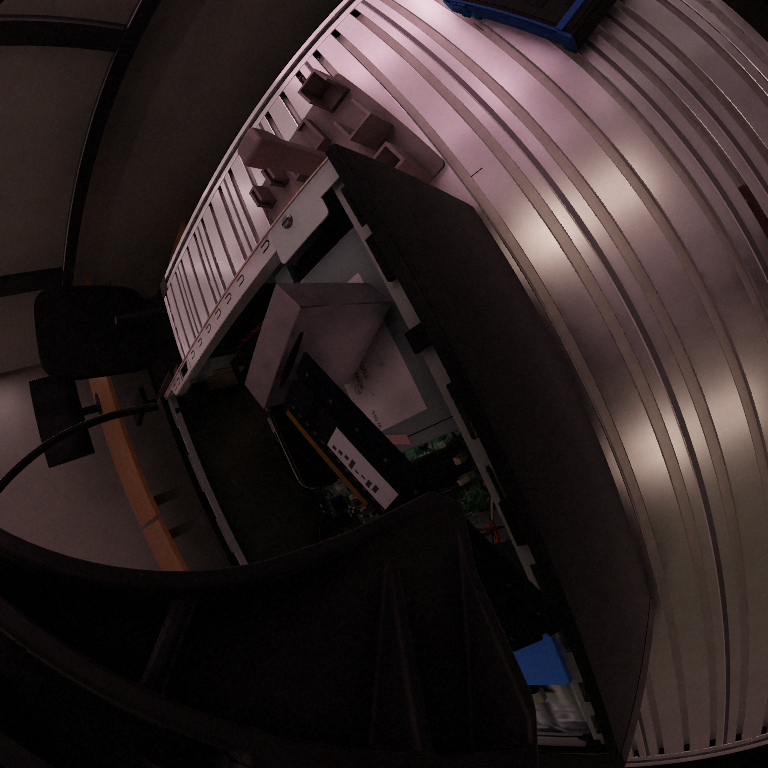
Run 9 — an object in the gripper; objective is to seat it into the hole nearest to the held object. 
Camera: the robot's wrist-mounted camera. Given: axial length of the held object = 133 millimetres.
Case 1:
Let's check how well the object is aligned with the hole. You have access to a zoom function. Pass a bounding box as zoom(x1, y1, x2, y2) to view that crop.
zoom(230, 240, 500, 510)
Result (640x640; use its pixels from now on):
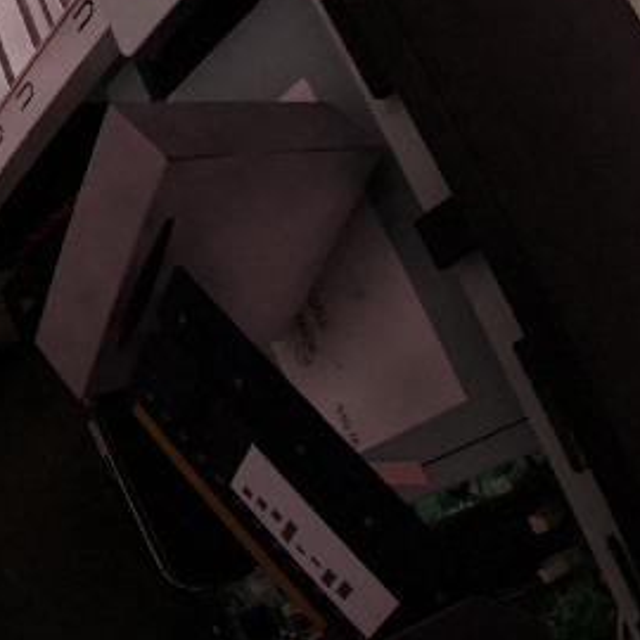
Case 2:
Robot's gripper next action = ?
Move the object 5 mm right and 5 mm farther from the camera. Then guide it straight in.
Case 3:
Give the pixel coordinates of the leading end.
(149, 336)
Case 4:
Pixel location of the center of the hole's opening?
(143, 289)
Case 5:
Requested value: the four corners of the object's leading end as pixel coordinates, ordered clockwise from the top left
(174, 267), (181, 265), (127, 396), (121, 398)
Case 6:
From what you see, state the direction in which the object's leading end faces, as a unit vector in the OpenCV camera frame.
[-0.67, -0.66, 0.35]
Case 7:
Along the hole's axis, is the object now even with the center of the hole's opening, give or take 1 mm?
No
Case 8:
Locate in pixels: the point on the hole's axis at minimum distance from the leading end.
(178, 328)
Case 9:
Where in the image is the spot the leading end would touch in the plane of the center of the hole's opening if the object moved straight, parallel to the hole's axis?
(114, 295)
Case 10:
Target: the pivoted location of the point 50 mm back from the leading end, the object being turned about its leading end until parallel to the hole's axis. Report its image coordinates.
(348, 556)
